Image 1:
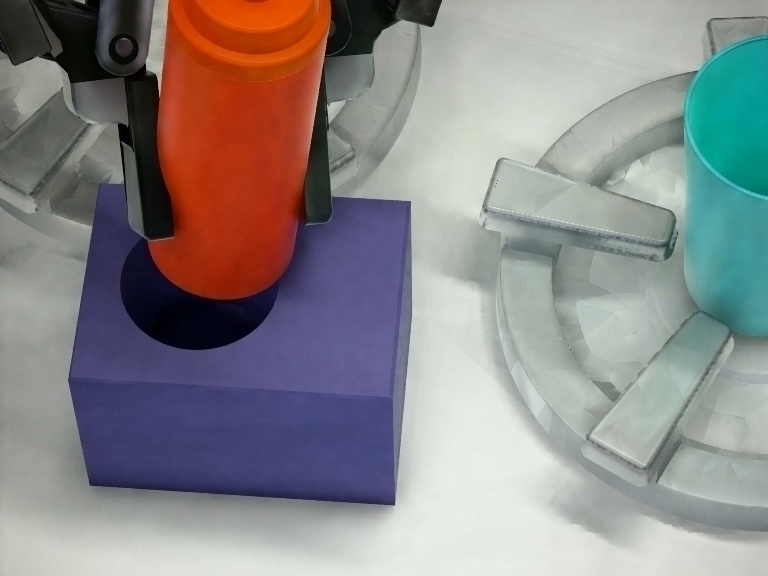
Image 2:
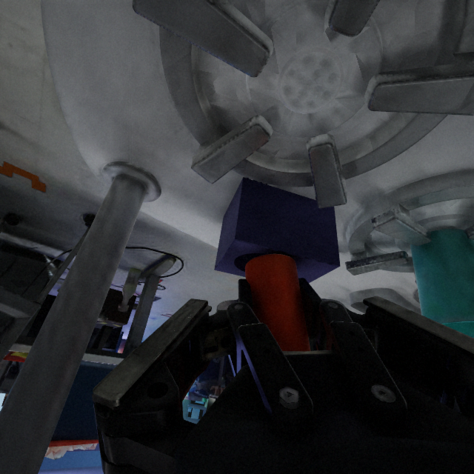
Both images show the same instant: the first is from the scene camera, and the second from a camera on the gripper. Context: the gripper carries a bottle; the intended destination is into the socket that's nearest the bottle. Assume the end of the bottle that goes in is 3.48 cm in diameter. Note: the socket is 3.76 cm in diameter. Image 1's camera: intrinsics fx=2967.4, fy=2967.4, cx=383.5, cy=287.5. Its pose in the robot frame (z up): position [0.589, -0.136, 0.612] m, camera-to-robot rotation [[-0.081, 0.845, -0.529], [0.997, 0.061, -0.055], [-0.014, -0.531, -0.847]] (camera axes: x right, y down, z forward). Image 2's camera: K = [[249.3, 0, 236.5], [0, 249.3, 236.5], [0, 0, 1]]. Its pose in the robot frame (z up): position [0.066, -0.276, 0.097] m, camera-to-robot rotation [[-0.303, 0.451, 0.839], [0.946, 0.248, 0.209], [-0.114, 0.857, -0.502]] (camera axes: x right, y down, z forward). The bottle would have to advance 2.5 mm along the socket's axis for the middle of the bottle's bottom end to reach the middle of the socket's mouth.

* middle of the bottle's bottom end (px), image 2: (270, 264)
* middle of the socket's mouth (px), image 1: (199, 281)
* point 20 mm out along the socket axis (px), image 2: (257, 291)
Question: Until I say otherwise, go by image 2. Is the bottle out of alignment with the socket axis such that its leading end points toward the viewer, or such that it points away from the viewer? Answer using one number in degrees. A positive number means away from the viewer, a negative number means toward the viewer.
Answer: 1
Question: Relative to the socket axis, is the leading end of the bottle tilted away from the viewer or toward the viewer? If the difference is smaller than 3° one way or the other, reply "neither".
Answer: neither
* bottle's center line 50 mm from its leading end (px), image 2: (278, 342)
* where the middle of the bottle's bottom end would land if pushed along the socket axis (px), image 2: (270, 261)
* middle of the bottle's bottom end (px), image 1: (220, 242)
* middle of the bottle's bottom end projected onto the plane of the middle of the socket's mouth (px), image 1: (221, 248)
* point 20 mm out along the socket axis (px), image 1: (194, 234)
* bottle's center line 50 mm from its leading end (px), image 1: (237, 109)
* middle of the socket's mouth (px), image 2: (259, 265)
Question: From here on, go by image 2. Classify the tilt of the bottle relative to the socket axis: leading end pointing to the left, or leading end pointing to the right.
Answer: left
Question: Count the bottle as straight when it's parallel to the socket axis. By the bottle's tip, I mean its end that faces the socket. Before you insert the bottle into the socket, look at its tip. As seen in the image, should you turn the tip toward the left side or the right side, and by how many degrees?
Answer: The right side, 8 degrees
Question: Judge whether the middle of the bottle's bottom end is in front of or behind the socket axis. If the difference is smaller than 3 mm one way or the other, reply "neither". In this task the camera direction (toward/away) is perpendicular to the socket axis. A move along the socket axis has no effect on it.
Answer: in front
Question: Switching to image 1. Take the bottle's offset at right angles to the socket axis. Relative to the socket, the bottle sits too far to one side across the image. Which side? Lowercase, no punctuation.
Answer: right
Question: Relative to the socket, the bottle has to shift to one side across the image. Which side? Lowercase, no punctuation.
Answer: left
